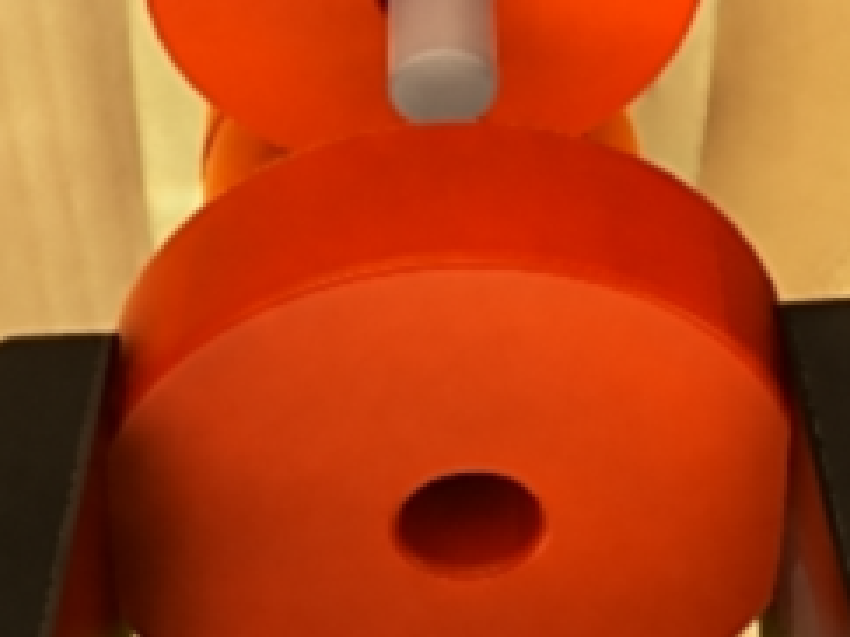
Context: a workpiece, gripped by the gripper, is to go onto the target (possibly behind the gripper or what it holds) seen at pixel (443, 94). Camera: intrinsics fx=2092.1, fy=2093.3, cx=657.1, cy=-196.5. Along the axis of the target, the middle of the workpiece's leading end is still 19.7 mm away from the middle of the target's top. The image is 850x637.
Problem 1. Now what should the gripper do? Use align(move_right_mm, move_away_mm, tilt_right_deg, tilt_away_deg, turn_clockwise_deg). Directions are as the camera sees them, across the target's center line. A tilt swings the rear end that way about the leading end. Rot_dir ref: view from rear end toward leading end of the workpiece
align(-0.3, -2.1, 1, 6, 0)
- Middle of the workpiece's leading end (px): (454, 375)
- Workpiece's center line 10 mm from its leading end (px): (456, 523)
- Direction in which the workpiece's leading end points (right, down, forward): [-0.09, -0.52, 0.85]
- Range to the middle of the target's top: 13.2 cm
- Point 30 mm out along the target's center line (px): (452, 516)
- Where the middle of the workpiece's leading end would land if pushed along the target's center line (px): (448, 117)
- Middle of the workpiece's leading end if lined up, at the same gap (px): (449, 351)
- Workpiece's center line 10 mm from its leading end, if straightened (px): (458, 535)
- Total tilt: 6 degrees
